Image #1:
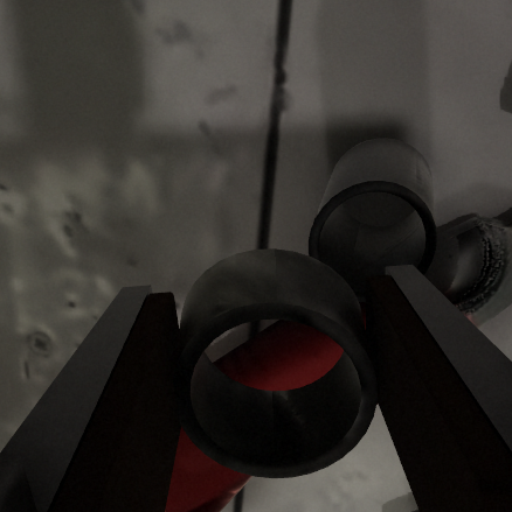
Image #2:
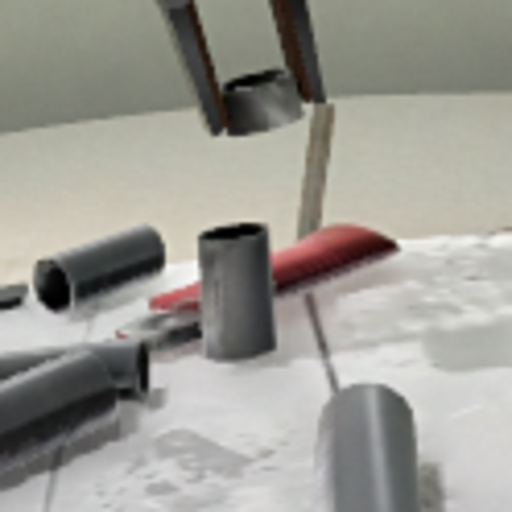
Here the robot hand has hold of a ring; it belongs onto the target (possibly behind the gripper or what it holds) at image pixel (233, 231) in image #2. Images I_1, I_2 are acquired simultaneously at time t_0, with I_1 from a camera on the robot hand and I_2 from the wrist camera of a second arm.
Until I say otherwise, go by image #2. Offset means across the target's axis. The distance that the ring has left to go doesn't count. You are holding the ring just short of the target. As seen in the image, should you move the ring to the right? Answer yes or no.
No
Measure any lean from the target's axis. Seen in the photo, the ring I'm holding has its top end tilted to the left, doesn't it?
Yes
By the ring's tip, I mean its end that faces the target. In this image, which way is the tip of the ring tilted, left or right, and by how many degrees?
Right, 10 degrees
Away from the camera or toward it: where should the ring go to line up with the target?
Toward it
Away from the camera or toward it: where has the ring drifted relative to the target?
Away from it
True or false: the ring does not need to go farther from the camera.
True
